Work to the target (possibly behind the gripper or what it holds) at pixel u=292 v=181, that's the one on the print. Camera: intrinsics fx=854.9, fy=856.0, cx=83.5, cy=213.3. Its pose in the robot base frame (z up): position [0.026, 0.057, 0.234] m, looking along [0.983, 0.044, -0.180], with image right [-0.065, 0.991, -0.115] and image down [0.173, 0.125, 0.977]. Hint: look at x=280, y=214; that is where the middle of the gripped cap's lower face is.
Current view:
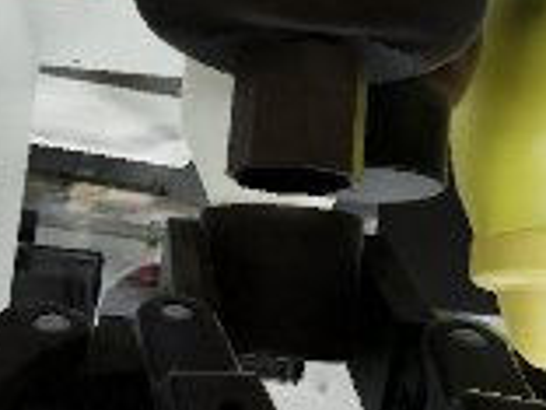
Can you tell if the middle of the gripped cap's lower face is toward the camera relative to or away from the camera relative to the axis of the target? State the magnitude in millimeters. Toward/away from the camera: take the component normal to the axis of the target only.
Can't tell exactly from this view: probably between 3.0 mm toward and 9.0 mm away. A closer look or another angle would help.

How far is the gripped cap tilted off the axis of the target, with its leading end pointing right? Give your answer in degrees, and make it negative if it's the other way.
0

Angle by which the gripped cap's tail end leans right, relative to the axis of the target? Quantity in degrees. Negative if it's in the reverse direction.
0

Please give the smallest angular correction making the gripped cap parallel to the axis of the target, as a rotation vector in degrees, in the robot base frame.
[2, -4, 0]

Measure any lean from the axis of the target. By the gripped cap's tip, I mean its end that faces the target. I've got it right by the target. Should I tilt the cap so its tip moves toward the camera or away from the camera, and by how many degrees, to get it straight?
Tip away from the camera, 4°

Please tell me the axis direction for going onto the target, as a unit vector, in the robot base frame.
[0.00, 0.00, -1.00]

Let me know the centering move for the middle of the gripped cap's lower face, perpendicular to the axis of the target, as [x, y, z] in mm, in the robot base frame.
[-1.1, 1.5, 0.0]
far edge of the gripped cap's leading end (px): x=279, y=223
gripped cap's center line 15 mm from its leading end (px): x=275, y=293
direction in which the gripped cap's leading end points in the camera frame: [0.09, -0.99, 0.11]
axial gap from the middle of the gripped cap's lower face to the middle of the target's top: 6.4 mm
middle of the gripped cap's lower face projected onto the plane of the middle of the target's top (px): x=282, y=181
